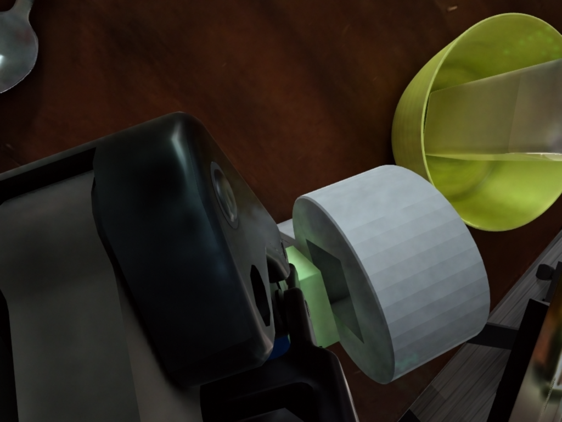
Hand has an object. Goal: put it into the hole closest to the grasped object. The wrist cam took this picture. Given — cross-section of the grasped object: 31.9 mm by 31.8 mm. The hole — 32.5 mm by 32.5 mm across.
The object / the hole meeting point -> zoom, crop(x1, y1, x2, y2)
crop(220, 230, 400, 410)
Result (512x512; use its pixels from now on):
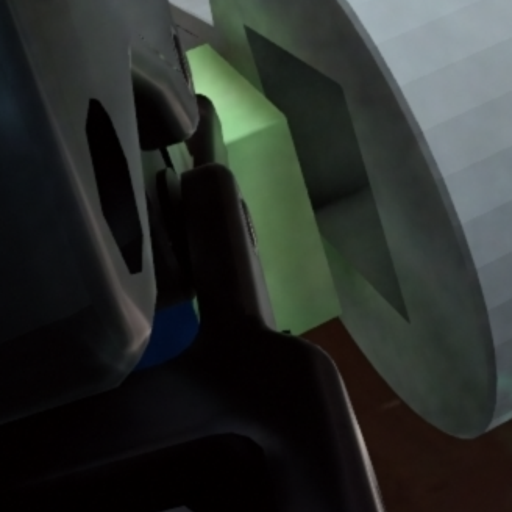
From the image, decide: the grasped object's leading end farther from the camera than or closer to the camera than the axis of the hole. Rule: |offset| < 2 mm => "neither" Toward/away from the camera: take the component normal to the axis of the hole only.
farther
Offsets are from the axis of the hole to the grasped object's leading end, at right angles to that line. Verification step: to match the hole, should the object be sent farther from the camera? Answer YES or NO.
NO
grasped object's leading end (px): (269, 168)
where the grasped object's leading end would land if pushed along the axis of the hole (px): (288, 160)
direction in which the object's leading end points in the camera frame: [0.91, -0.35, 0.21]
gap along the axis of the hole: 3 mm
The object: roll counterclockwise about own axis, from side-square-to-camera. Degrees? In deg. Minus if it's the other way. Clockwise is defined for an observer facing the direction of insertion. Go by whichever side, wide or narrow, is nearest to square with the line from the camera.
-31.5
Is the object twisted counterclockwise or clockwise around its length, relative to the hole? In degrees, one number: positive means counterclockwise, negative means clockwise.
-3.6
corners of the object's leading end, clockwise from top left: (206, 42), (285, 115), (343, 315), (257, 209)
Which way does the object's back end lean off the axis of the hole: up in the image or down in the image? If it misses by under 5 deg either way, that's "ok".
ok
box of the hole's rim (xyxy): [242, 23, 411, 325]
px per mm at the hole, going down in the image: 7.8
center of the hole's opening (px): (319, 160)
